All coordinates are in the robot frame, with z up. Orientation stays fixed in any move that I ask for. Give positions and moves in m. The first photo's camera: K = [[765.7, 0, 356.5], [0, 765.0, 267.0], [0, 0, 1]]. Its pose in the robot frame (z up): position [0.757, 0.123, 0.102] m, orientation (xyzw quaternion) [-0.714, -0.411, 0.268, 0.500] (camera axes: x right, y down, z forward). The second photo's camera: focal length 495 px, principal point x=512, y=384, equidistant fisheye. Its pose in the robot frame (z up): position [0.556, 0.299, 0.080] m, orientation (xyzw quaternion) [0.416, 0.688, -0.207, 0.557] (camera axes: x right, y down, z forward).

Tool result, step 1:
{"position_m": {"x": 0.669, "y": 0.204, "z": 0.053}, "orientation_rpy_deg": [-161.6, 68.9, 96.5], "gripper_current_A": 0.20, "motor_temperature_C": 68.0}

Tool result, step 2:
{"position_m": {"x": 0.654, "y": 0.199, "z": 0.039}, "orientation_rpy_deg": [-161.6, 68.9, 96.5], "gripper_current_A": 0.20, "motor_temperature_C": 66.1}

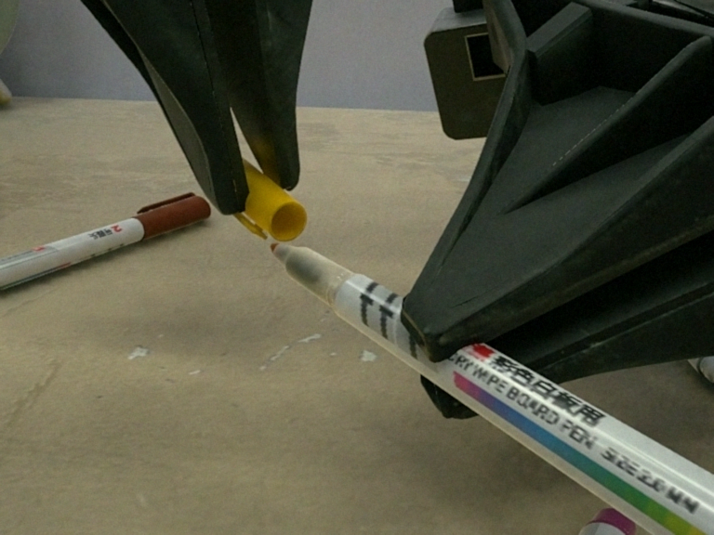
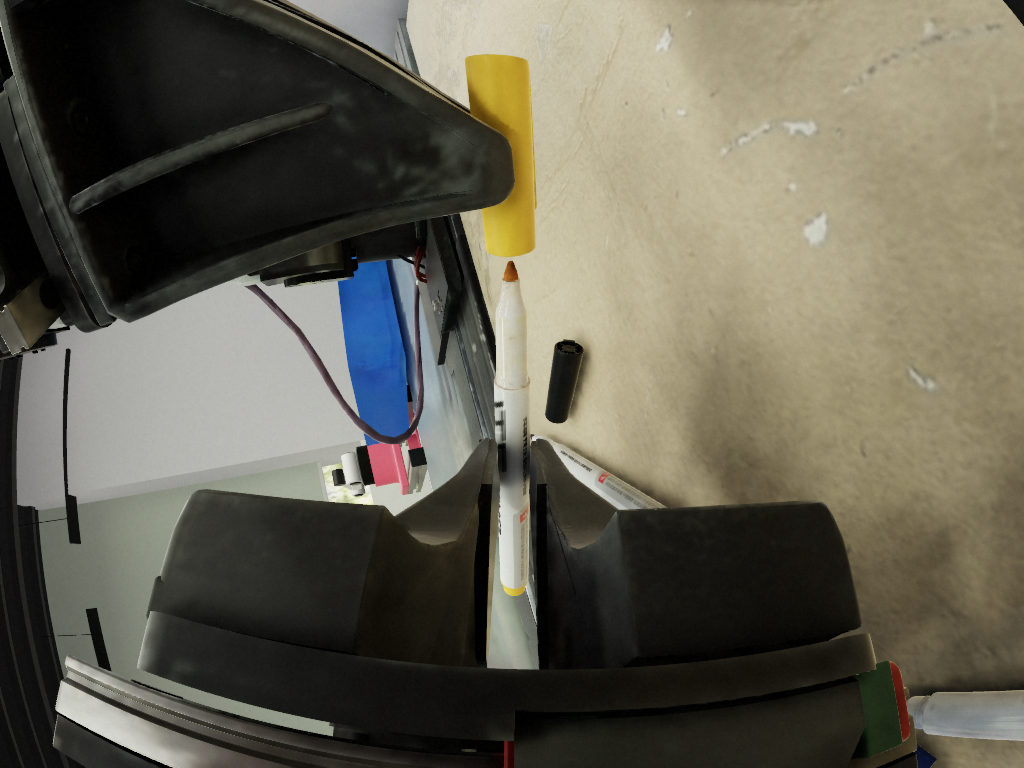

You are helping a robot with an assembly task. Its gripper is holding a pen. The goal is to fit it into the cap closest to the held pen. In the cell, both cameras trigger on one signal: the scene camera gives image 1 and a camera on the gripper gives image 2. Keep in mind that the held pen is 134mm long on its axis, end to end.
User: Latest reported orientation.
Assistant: [-161.6, 68.9, 96.5]
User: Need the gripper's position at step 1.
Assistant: {"x": 0.669, "y": 0.204, "z": 0.053}
